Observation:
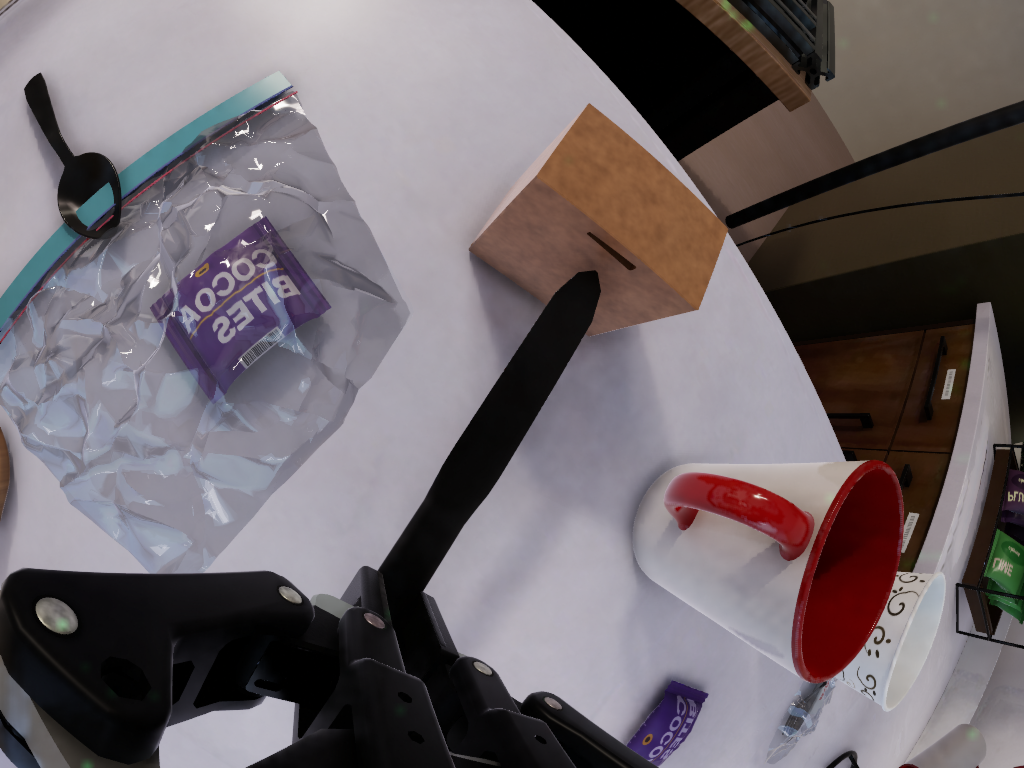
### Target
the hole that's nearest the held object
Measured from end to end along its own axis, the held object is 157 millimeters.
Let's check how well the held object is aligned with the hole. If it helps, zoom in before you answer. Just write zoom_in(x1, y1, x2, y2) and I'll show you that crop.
zoom_in(450, 190, 690, 430)
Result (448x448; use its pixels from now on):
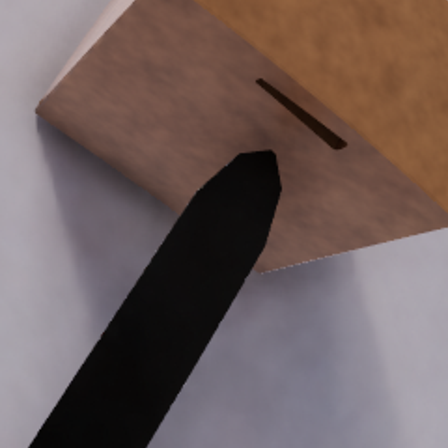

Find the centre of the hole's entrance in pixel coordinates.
(299, 115)

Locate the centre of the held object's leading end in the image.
(273, 151)

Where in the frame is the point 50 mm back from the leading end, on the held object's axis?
(125, 383)

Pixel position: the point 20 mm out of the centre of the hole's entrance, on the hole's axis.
(250, 207)

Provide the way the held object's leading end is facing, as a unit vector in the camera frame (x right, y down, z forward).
[0.53, -0.82, 0.20]

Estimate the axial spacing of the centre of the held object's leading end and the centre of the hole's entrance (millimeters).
3 mm

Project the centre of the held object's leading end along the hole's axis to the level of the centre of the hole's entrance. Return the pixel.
(280, 138)

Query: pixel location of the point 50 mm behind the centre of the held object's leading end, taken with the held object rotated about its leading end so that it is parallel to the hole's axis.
(142, 393)

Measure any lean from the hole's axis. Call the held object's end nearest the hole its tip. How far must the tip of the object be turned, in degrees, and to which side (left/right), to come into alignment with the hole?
4 degrees, left

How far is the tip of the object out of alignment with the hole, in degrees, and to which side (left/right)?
4 degrees, right

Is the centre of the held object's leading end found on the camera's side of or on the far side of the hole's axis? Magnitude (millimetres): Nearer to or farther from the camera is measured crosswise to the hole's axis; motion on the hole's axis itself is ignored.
Far side, 10 mm

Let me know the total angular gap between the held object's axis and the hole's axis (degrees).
4°
